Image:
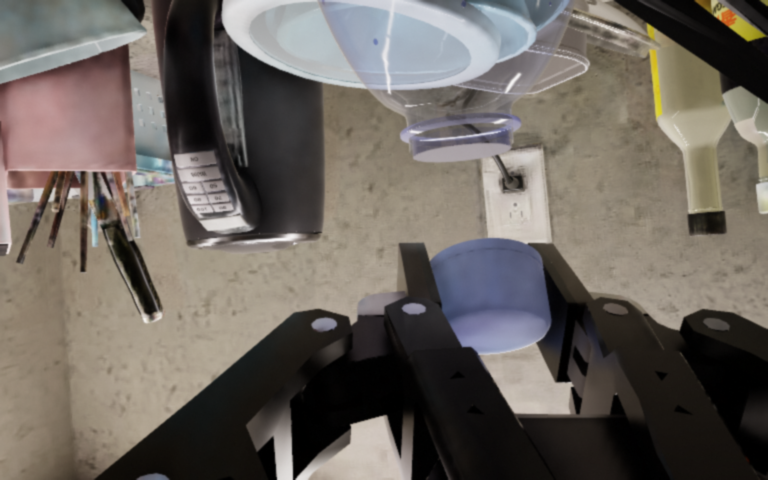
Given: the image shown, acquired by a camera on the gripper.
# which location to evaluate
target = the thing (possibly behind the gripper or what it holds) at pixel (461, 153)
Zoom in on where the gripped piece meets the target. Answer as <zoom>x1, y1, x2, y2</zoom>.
<zoom>340, 100, 610, 370</zoom>
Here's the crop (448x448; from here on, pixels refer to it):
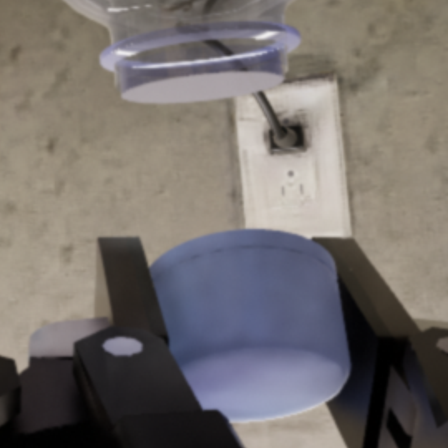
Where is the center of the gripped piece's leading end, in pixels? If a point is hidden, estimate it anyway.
(237, 279)
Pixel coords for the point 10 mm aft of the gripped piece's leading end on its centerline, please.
(244, 336)
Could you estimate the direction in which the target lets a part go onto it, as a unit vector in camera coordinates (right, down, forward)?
[-0.08, -1.00, 0.03]
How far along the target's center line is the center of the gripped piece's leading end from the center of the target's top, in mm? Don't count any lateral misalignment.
29.7 mm
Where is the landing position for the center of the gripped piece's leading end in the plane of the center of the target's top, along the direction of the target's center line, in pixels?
(221, 93)
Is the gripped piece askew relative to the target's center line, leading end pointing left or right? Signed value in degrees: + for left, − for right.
1
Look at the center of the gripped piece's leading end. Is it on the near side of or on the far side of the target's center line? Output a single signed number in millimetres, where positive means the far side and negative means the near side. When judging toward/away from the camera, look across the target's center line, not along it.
5.9
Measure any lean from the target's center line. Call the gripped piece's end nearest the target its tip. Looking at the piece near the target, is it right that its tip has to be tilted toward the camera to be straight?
Yes
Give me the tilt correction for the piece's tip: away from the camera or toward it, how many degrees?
Toward the camera, 30°
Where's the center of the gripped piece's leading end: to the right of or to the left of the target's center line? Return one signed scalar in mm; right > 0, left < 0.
3.0
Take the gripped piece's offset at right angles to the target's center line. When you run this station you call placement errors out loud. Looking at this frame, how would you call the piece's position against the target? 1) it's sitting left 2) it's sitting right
2
